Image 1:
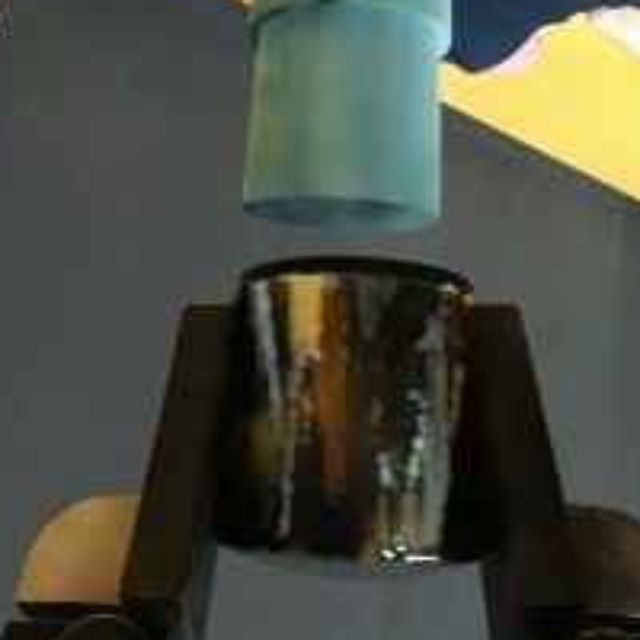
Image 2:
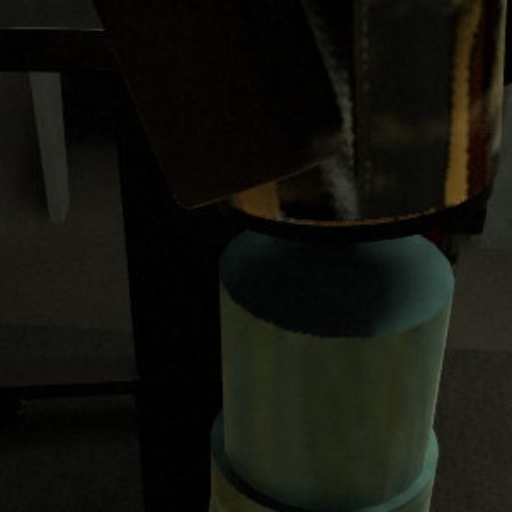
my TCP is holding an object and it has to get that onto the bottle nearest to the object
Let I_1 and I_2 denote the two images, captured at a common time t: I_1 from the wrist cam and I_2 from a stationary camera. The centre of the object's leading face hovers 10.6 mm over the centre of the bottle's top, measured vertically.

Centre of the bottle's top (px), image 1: (339, 216)
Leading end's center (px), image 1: (354, 286)
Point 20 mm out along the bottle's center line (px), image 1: (334, 350)
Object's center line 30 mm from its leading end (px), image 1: (347, 515)
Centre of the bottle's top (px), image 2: (337, 268)
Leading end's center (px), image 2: (354, 187)
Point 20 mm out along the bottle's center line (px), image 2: (348, 124)
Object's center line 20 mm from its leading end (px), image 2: (343, 20)
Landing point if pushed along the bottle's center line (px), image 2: (348, 260)
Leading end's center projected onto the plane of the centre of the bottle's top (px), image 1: (356, 217)
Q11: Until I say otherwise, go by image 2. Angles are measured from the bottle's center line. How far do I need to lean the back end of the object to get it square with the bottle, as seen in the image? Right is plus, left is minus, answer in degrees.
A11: 8.4°
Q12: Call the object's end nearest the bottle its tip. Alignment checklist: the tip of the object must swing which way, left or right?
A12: left
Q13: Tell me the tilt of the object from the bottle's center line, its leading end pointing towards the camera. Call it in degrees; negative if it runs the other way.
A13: 6.1
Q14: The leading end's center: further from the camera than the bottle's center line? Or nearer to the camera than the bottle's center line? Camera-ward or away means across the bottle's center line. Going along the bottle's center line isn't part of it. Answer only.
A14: Further
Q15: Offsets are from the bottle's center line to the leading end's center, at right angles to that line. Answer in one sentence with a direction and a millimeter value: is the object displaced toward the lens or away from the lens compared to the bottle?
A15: It is displaced 2.4 mm away from the lens.
